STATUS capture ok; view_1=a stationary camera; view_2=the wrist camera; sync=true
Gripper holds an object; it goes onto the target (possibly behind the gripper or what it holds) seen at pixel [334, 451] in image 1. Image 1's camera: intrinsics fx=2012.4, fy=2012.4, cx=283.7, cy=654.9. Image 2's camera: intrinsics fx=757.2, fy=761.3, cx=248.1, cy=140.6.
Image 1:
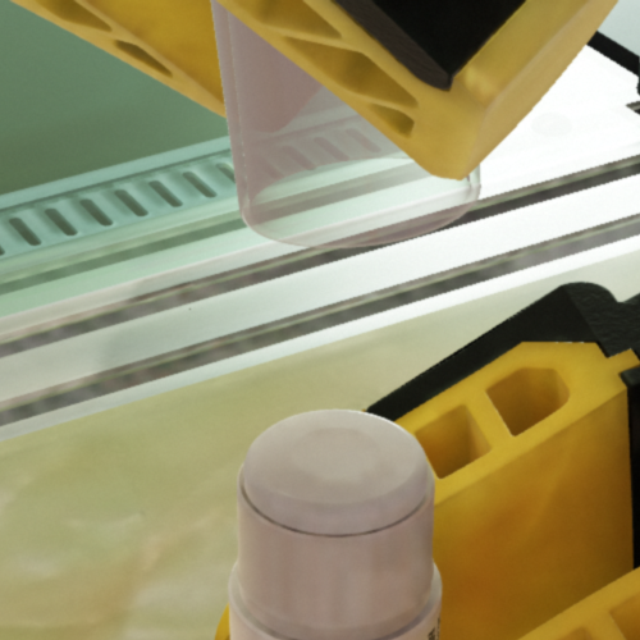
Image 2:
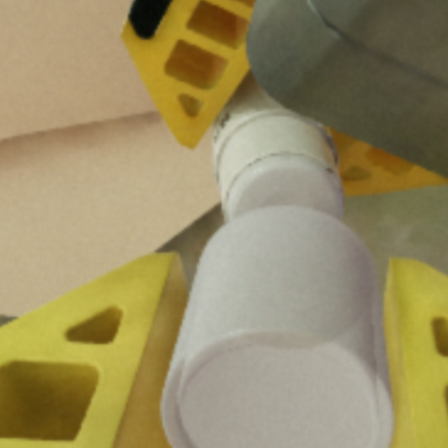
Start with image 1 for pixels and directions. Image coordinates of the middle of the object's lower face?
x=360, y=200
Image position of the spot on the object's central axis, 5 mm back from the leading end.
x=355, y=154
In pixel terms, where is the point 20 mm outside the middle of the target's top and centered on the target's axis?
x=332, y=294
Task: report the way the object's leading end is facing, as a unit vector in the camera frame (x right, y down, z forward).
[0.11, 0.82, 0.56]
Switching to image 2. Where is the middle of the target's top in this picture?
x=285, y=216
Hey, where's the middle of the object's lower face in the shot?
x=286, y=282
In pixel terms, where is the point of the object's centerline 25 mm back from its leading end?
x=276, y=415
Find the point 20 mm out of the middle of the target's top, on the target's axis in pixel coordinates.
x=296, y=283
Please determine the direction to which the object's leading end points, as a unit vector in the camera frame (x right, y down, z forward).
[0.09, -0.42, 0.90]
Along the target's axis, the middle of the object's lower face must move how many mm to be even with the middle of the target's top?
28 mm
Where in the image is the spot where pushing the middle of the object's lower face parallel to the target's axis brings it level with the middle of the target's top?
x=273, y=187
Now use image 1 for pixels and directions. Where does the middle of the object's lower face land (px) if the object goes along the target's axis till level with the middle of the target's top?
x=360, y=423
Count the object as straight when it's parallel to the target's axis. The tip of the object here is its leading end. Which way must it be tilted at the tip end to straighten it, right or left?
left
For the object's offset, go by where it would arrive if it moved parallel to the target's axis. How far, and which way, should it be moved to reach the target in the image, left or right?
3 mm left
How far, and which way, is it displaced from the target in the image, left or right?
3 mm right
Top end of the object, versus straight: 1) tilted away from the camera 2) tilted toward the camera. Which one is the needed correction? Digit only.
2
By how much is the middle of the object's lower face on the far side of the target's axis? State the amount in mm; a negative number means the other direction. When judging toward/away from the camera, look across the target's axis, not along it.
6
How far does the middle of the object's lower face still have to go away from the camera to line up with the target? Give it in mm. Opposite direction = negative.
-6
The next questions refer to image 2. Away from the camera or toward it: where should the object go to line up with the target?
Away from it
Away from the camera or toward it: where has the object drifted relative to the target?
Toward it
